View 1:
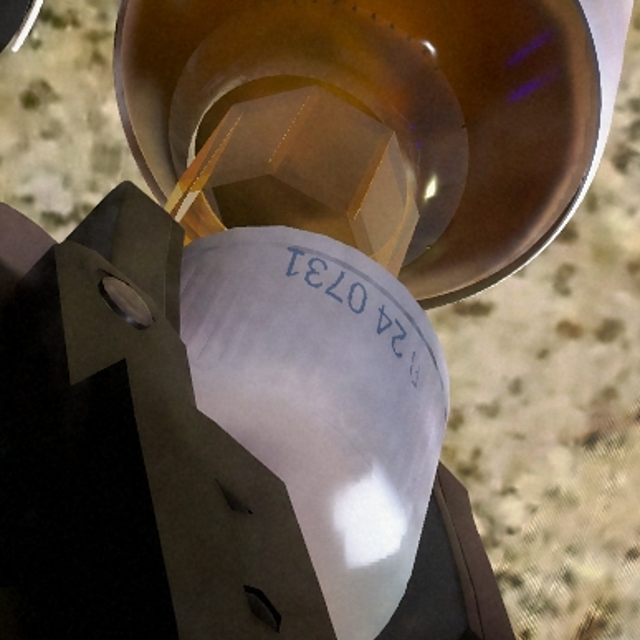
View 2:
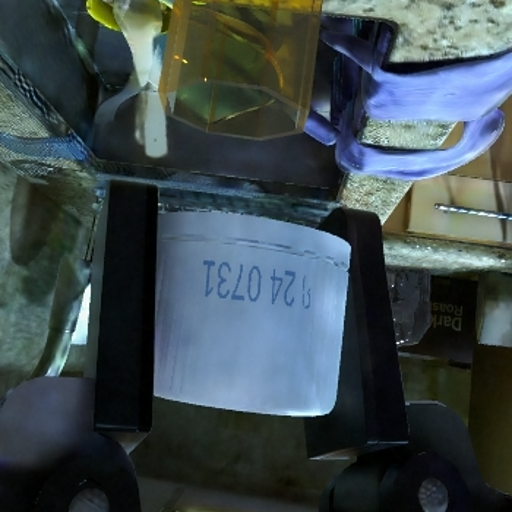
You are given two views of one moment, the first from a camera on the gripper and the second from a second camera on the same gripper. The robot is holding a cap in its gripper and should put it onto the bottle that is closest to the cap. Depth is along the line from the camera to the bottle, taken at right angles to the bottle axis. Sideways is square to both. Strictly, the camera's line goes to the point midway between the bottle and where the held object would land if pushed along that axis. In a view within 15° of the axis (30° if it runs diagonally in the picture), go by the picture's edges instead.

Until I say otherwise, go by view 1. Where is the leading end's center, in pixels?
[279, 381]
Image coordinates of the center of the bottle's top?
[261, 279]
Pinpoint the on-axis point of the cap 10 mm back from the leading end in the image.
[253, 440]
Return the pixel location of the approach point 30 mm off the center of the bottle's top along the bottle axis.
[180, 426]
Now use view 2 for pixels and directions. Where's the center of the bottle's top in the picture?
[233, 113]
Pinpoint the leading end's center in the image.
[250, 235]
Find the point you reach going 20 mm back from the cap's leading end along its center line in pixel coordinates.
[233, 368]
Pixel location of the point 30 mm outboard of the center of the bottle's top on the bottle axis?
[205, 294]
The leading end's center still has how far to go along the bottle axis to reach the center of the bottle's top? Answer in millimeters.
20 mm
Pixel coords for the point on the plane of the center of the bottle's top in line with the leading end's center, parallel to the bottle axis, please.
[268, 111]
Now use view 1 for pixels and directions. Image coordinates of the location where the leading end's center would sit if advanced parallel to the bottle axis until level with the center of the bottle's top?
[323, 285]
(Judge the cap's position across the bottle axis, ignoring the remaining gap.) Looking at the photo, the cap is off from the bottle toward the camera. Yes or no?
Yes
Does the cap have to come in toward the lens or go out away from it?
out
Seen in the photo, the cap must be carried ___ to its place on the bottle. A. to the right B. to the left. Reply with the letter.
B
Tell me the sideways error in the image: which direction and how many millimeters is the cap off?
Right, 6 mm
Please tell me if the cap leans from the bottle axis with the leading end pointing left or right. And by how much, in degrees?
Left, 1°
